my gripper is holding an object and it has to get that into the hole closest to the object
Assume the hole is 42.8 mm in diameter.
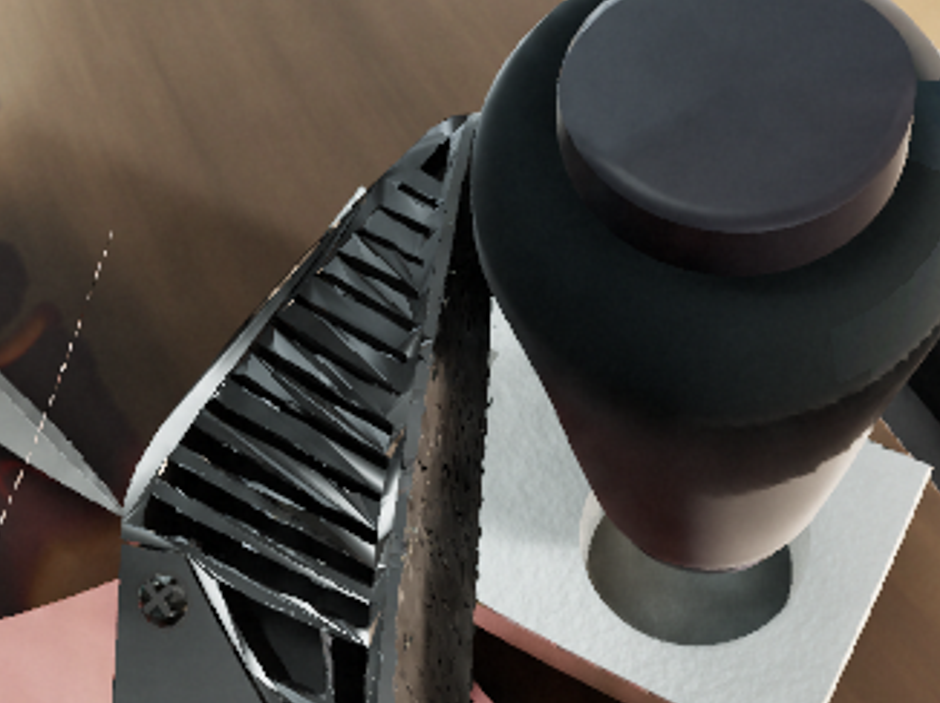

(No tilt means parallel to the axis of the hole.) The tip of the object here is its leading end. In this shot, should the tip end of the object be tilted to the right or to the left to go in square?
It should be tilted to the left.

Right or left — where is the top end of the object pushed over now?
It is pushed over to the left.

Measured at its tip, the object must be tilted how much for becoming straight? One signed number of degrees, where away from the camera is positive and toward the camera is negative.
-3°

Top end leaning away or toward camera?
toward

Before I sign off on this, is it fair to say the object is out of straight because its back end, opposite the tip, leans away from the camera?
No

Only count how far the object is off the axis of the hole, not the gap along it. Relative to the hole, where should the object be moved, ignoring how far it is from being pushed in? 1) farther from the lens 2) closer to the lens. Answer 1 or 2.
2

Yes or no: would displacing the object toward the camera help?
Yes

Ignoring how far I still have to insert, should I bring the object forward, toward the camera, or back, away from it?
I should bring it forward.
